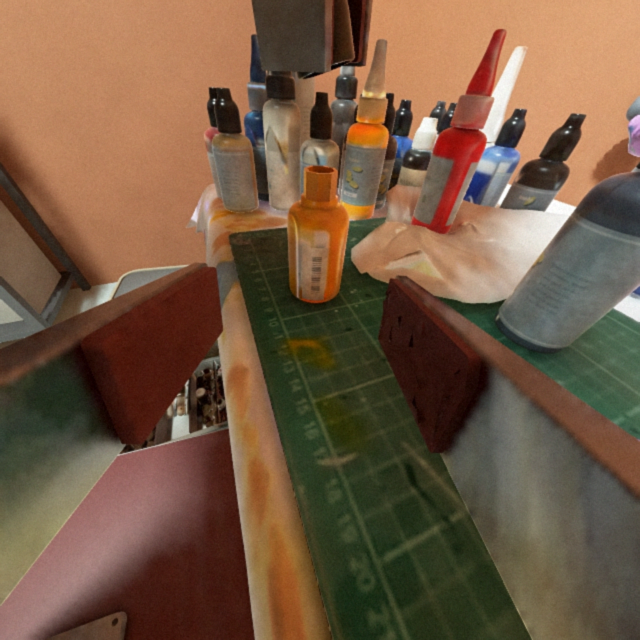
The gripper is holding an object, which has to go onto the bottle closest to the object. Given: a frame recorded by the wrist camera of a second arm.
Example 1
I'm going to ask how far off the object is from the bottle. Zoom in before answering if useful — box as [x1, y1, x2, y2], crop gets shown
[220, 0, 440, 220]
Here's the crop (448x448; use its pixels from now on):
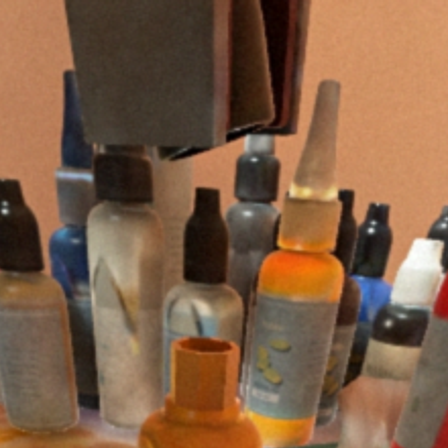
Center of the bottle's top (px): (205, 345)
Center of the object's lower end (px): (215, 142)
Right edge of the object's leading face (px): (274, 120)
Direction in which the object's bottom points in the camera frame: [0.25, 0.73, 0.64]
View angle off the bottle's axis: 78 deg
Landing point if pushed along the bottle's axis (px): (204, 352)
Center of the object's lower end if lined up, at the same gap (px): (216, 144)
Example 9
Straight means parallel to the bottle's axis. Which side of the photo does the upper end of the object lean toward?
The left.
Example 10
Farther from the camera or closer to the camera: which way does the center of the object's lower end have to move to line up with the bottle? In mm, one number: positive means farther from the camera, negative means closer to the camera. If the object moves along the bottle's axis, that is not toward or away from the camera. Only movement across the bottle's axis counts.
6.2
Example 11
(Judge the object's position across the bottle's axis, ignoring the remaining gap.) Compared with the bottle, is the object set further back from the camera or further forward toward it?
Further forward
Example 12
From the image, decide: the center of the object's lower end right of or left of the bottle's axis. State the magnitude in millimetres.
Left, 0.1 mm
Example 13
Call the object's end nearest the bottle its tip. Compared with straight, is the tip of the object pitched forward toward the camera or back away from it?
The tip is pitched forward toward the camera.
